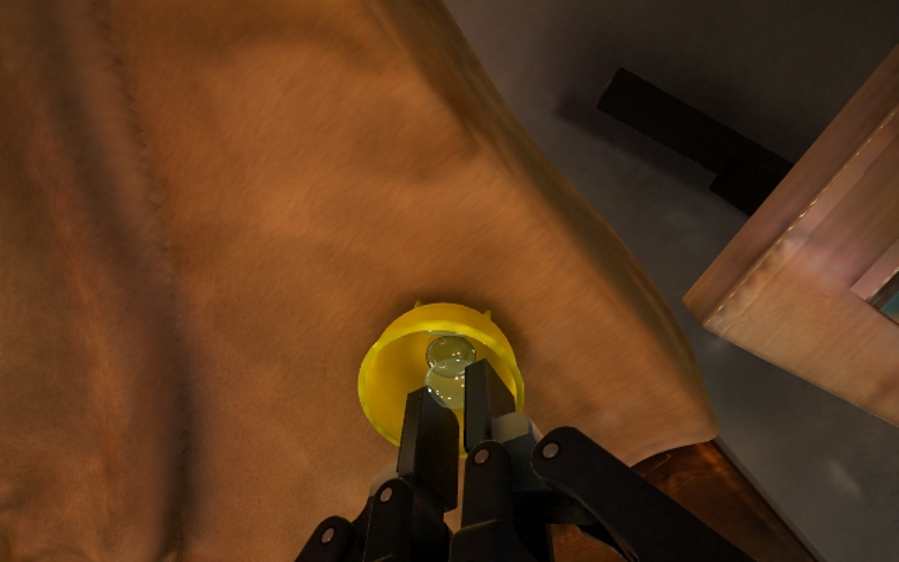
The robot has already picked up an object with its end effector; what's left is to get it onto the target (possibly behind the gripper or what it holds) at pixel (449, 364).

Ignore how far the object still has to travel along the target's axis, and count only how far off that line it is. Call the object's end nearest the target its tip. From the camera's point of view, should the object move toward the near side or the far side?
Toward the far side.

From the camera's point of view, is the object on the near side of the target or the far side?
The near side.

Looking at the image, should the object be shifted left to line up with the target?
Yes

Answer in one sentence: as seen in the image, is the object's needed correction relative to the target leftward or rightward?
Its needed correction is leftward.
